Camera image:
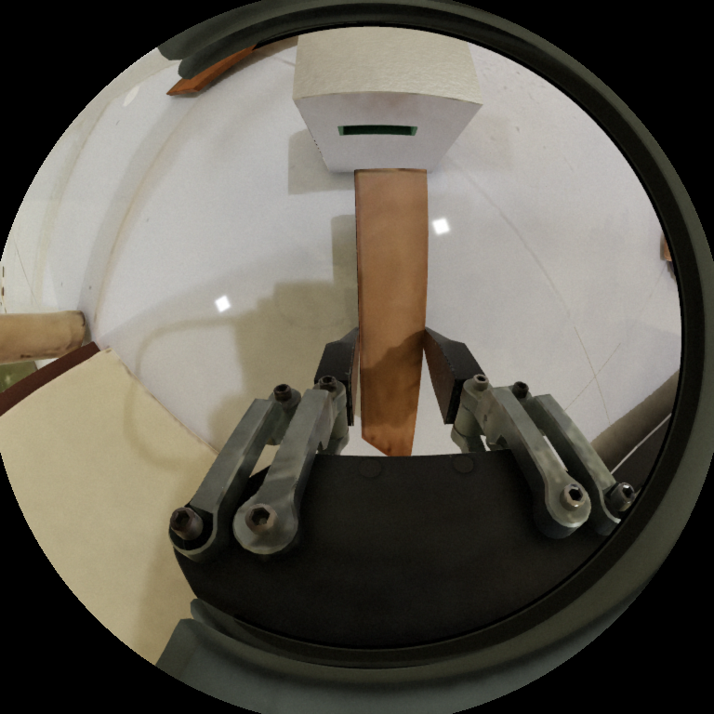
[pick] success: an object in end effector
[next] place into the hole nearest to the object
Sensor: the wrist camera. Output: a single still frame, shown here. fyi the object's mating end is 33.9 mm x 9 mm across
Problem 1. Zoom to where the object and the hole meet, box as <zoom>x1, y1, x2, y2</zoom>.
<zoom>240, 50, 590, 400</zoom>
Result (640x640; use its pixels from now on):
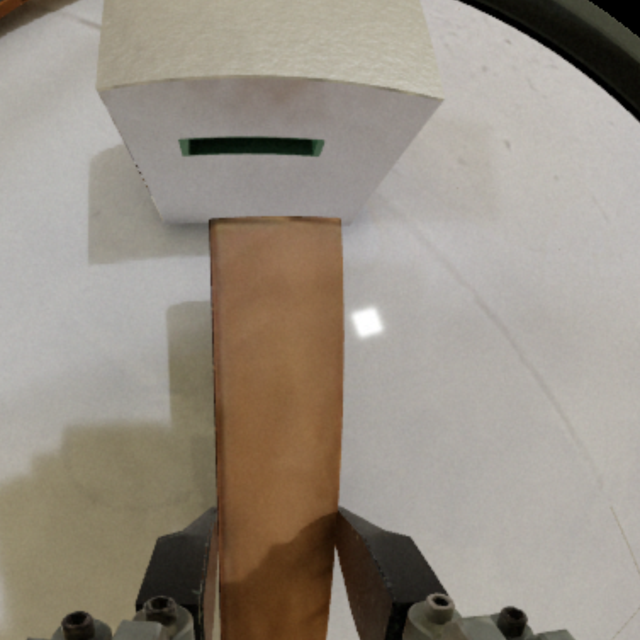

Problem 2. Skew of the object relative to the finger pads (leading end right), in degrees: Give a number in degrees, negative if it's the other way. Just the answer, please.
-0.1

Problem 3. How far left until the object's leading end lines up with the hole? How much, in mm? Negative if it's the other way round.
5

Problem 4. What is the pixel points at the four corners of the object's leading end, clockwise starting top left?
(209, 213), (341, 217), (333, 226), (210, 223)

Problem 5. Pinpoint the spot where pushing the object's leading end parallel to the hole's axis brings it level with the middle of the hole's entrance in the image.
(270, 145)

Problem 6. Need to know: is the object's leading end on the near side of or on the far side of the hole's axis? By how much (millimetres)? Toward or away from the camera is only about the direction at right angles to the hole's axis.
0 mm

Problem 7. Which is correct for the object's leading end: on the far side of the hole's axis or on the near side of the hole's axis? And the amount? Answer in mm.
0 mm

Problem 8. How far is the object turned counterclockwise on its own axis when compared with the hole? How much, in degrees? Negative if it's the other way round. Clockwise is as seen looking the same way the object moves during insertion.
-1.7

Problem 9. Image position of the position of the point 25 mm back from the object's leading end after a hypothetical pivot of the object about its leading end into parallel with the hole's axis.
(276, 305)

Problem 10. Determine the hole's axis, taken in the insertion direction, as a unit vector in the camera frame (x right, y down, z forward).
[-0.02, -0.93, -0.36]

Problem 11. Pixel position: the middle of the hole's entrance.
(251, 145)

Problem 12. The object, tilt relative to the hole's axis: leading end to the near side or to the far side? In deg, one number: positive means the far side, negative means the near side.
-3.4

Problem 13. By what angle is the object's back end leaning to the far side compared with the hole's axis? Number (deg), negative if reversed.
3.4

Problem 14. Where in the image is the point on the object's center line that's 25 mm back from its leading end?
(277, 306)

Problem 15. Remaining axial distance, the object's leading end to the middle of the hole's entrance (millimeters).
24 mm

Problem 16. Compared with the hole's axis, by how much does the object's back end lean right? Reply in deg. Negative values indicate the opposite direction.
0.4

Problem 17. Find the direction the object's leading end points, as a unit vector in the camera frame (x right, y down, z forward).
[-0.03, -0.91, -0.41]

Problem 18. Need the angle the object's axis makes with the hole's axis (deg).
3.4
